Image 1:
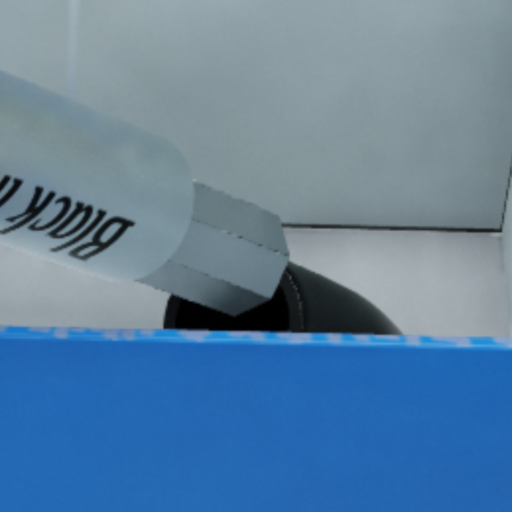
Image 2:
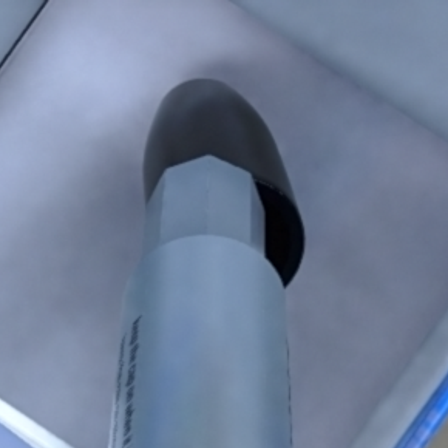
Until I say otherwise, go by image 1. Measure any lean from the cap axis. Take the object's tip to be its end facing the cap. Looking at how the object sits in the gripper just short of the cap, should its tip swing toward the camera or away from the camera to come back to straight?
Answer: Its tip should swing 6° away from the camera.
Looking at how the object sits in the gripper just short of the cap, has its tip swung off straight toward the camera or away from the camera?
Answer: Its tip has swung 6° toward the camera.
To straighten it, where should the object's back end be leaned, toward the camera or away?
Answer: It should be leaned toward the camera.
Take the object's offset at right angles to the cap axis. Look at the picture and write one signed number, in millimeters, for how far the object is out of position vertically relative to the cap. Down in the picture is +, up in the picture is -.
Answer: -9 mm
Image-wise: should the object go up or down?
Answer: Down
